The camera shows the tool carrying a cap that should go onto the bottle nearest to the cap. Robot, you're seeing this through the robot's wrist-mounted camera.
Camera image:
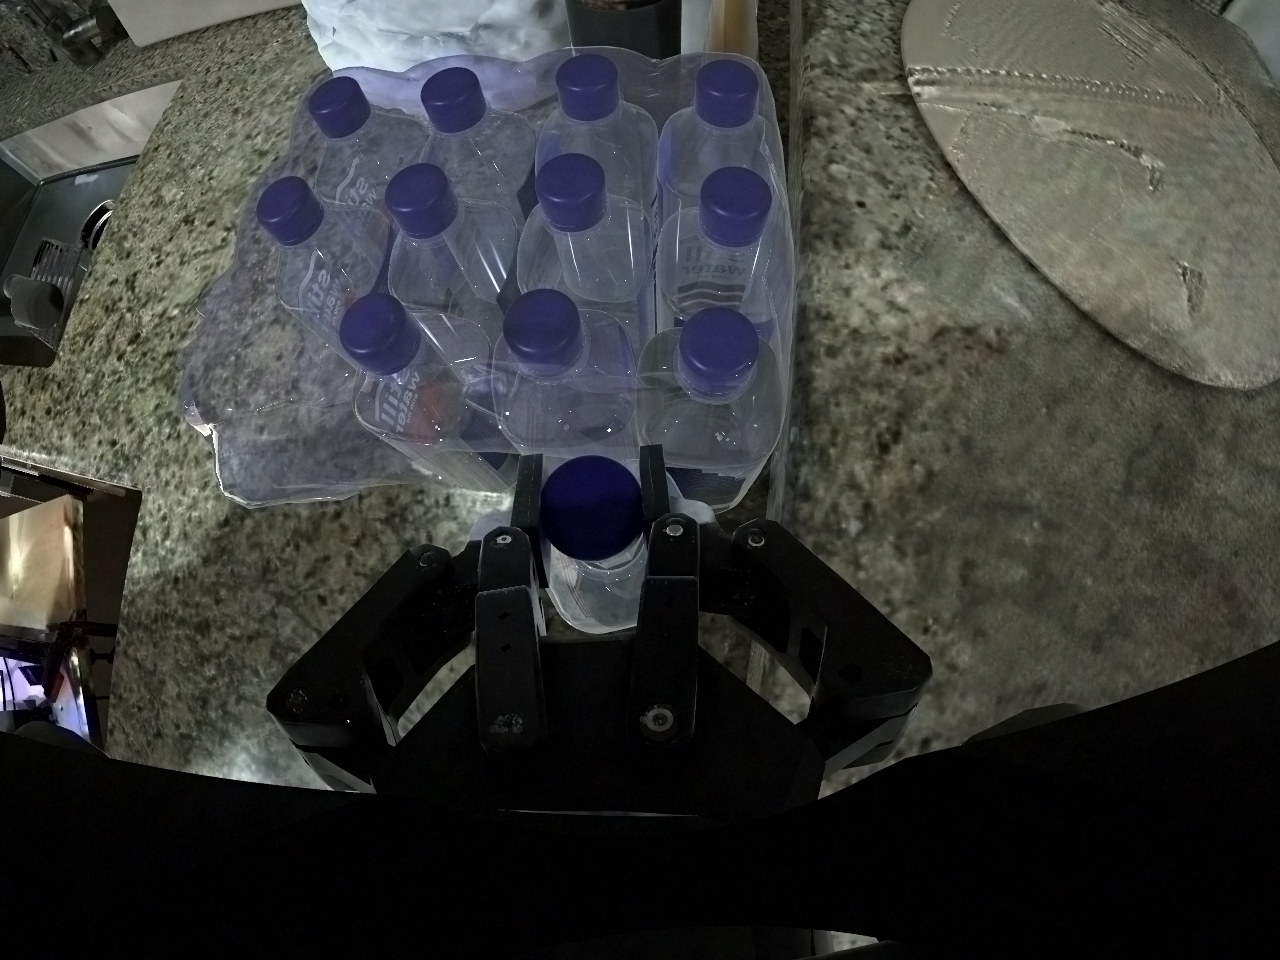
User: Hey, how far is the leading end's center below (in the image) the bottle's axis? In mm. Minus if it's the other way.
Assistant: -2.2
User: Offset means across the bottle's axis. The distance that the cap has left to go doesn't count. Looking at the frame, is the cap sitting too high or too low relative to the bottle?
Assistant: Too high
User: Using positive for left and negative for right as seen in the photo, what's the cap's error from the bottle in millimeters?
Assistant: +0.9 mm
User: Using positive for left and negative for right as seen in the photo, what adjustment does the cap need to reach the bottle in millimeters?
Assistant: -0.9 mm
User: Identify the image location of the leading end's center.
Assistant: [597, 513]
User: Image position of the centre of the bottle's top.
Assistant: [603, 527]
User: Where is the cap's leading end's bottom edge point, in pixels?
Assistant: [596, 563]
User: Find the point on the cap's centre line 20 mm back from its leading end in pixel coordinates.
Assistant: [589, 506]
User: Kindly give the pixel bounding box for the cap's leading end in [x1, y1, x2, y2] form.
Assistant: [548, 465, 645, 562]
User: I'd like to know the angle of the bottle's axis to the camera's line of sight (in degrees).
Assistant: 9°
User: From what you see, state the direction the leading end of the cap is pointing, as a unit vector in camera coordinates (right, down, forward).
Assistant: [0.03, 0.15, 0.99]
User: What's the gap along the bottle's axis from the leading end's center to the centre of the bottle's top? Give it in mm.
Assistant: Hard to tell when looking along the axis: probably 0 to 21 mm. A side view would settle it.
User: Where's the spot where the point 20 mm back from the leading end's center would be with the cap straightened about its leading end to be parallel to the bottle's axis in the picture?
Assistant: [589, 502]
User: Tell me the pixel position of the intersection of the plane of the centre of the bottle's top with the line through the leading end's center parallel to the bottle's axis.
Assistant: [601, 520]
